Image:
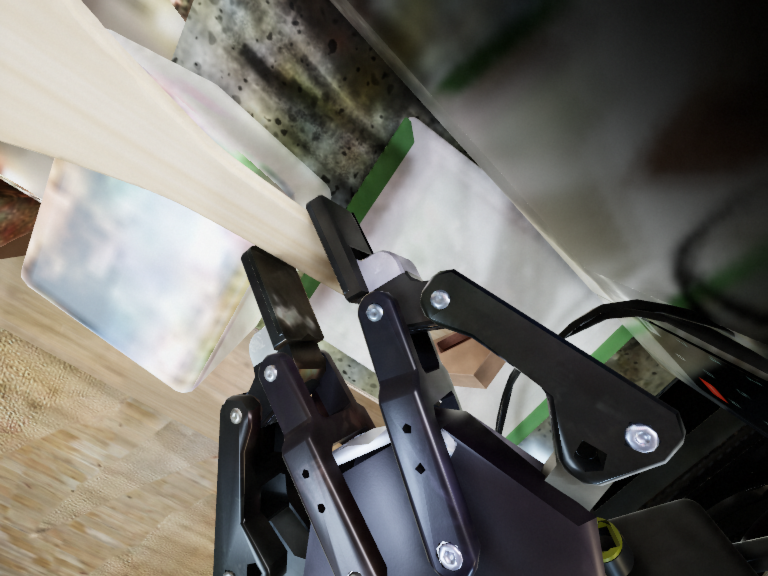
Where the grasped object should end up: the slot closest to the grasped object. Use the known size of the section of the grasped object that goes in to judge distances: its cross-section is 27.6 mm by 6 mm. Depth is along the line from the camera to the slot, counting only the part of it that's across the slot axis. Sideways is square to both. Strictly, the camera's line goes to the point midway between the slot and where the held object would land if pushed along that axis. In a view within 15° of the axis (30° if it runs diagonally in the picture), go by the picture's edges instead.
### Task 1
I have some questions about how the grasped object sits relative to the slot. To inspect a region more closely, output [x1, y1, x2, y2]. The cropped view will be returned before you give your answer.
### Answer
[410, 290, 510, 390]
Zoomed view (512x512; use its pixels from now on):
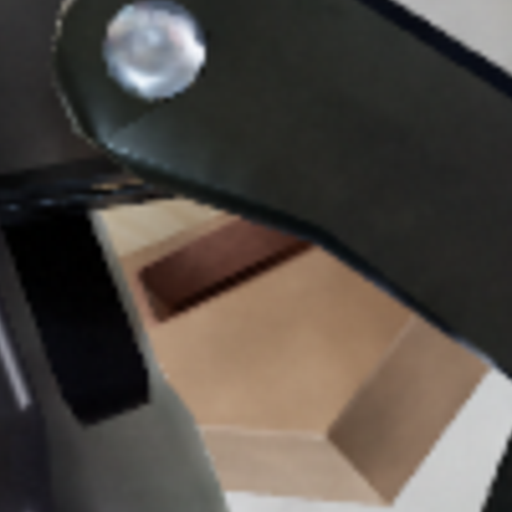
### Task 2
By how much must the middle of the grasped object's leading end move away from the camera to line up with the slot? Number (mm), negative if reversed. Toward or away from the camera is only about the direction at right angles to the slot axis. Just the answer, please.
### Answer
-4.8
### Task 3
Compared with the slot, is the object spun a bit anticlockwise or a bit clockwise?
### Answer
clockwise
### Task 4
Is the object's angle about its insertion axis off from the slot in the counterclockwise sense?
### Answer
No.
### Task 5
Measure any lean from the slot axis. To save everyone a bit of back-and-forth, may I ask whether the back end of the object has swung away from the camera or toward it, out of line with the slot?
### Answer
Toward
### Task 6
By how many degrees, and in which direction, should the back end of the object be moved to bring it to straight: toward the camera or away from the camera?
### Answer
12°, away from the camera
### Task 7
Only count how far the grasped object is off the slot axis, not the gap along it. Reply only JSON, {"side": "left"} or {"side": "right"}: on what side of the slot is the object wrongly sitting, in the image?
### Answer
{"side": "left"}
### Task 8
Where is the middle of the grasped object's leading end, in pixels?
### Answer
[178, 212]
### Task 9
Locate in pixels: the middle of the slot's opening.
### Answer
[244, 249]
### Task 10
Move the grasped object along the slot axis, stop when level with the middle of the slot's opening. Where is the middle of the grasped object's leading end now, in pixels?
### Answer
[205, 243]
